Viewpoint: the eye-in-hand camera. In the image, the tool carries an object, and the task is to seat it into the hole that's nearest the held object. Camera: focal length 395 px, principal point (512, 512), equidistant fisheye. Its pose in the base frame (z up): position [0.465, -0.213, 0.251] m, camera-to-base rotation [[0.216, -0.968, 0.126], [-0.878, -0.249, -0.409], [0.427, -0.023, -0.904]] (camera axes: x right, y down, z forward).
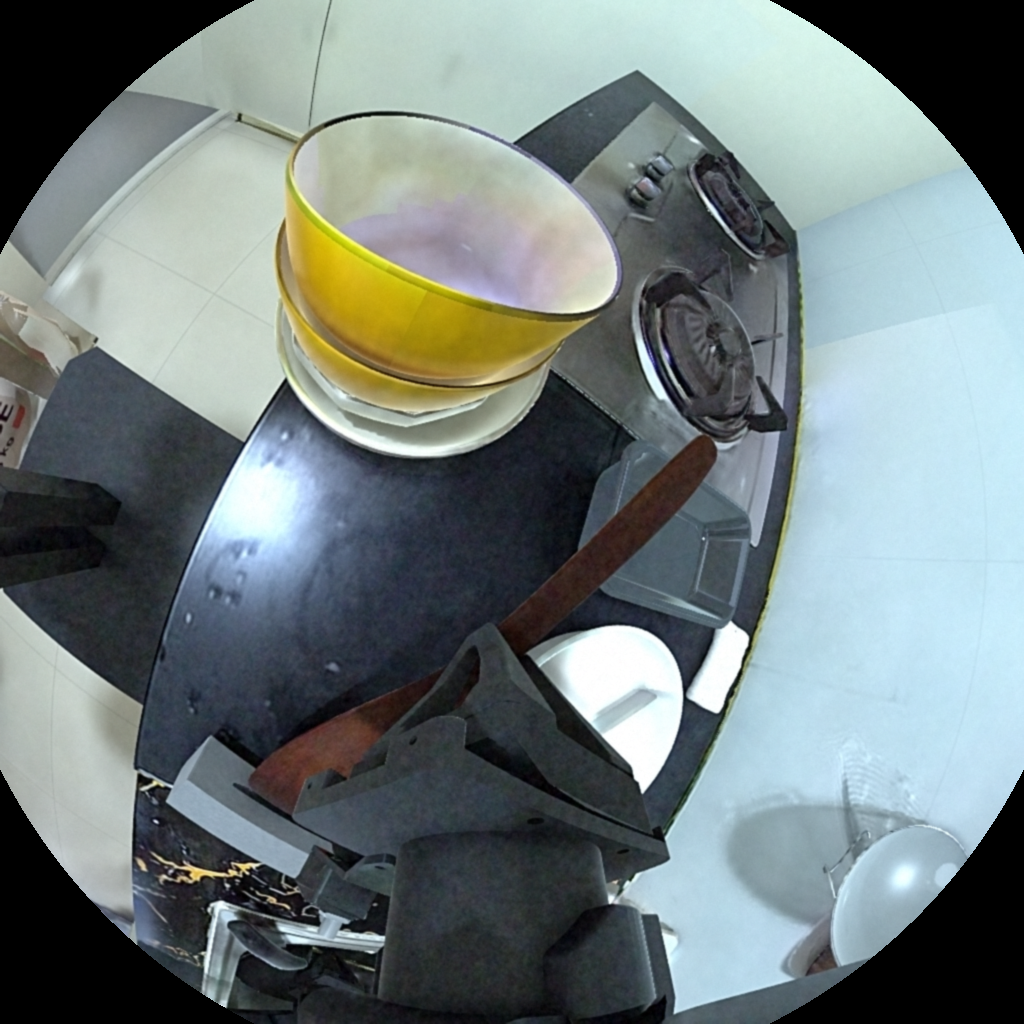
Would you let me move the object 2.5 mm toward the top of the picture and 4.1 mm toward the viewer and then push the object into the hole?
Not yet. That move goes the wrong way. Shift the object 2.5 mm toward the top of the picture and 4.1 mm away from the viewer. Then guide it straight in.
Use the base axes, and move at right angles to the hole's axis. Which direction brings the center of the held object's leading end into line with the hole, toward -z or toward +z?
-z
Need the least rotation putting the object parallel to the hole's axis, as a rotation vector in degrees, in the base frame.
[0, -1, -1]
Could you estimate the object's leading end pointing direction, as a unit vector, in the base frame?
[-0.82, 0.48, -0.30]
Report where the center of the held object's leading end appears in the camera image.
(289, 814)
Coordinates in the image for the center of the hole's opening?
(285, 812)
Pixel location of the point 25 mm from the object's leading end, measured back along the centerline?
(309, 801)
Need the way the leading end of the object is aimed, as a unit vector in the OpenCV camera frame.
[-0.73, 0.68, -0.03]
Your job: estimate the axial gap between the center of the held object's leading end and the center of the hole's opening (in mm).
8.6
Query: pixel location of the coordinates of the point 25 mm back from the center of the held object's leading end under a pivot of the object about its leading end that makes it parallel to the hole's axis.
(310, 801)
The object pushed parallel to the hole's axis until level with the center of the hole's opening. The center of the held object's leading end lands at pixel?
(283, 818)
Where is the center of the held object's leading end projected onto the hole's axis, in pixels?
(291, 808)
